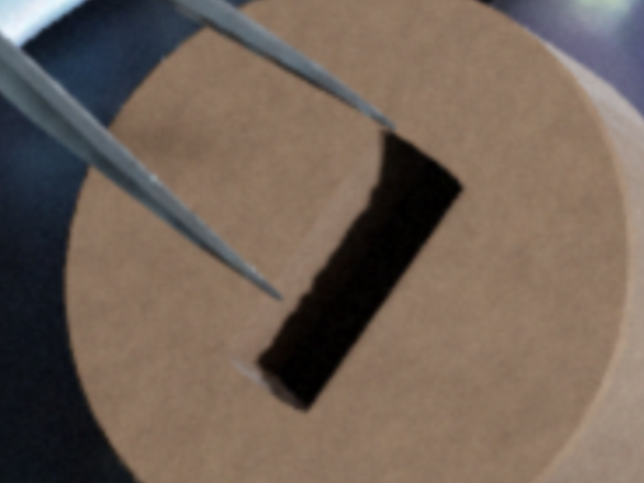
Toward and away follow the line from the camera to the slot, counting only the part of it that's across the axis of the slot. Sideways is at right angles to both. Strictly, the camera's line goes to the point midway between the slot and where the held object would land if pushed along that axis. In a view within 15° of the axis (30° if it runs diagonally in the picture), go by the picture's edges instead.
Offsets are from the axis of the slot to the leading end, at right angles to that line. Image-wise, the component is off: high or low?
High
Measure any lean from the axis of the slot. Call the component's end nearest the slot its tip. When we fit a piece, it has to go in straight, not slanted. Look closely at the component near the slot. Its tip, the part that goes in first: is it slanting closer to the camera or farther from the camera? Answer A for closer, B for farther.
A
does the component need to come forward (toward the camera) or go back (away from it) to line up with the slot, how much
back, 2 mm
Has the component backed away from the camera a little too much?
No
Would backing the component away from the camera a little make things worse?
No
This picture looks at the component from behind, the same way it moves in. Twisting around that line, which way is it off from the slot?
Counterclockwise.
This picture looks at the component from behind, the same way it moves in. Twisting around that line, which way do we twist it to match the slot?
Clockwise.
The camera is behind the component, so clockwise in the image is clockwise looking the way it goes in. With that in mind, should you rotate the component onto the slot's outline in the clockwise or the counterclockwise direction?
Rotate it in the clockwise direction.
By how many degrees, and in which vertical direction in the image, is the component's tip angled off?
3° down
